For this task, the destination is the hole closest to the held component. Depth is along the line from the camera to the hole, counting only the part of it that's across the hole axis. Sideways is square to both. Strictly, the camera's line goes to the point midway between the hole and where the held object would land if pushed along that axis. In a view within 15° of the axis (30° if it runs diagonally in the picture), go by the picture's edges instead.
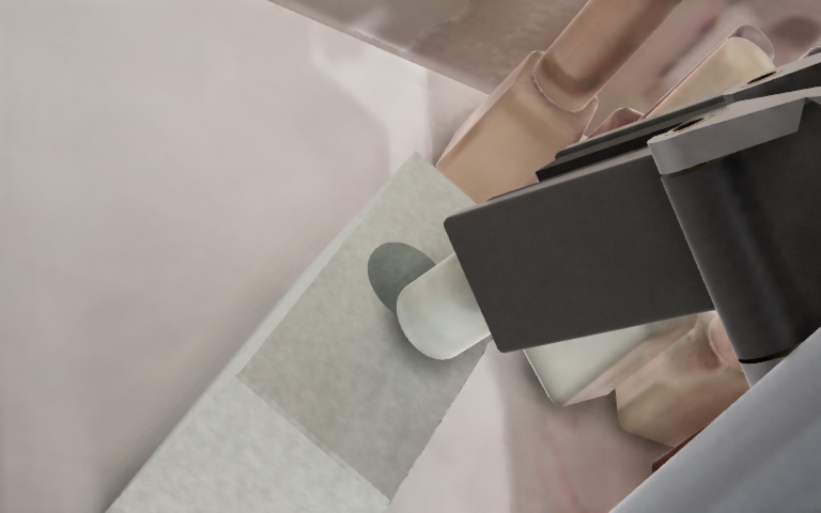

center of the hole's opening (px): x=409, y=282
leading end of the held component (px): x=425, y=324
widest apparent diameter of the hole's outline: 95 px
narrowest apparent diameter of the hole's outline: 65 px
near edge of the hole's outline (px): x=384, y=305
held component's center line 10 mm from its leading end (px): x=460, y=301
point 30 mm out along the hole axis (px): x=503, y=189
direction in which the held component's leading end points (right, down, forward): [-0.59, 0.43, 0.68]
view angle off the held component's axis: 46 degrees
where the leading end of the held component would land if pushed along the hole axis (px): x=422, y=327

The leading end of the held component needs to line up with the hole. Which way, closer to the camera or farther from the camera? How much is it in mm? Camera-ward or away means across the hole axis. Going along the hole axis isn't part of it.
5.5 mm farther

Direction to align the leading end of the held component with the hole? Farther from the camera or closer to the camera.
farther

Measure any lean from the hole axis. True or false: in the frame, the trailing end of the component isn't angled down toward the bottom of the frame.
False

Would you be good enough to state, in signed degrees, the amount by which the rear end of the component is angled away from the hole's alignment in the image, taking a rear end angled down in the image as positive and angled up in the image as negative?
+7°
